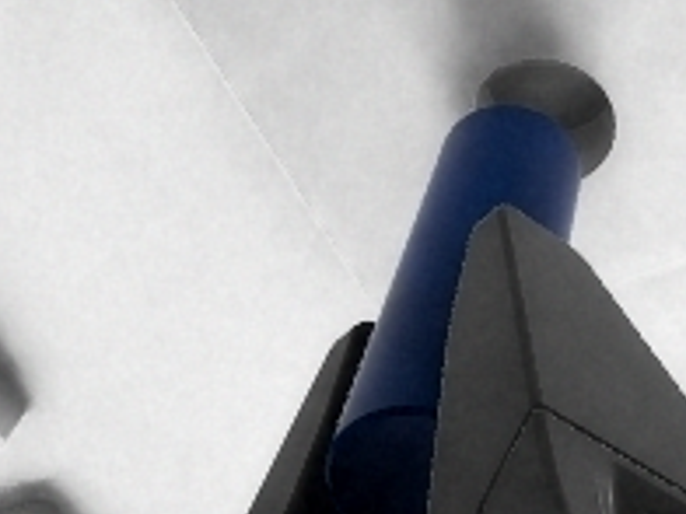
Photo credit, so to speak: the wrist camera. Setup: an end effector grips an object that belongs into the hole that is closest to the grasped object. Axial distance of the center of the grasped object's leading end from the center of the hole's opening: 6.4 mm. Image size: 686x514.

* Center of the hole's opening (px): (542, 124)
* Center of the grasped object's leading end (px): (511, 165)
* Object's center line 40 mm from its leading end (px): (443, 411)
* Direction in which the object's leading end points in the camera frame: [0.14, -0.43, 0.89]
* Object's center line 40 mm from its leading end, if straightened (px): (461, 404)
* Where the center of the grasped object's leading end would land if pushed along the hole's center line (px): (516, 138)
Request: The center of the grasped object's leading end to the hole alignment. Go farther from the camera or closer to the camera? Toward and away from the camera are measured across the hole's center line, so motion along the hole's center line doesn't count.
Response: Closer
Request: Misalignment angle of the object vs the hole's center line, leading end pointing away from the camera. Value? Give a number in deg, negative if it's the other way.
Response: -2
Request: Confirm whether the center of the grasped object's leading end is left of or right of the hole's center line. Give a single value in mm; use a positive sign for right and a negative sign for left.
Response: -2.6
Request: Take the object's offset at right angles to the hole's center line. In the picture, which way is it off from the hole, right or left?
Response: left
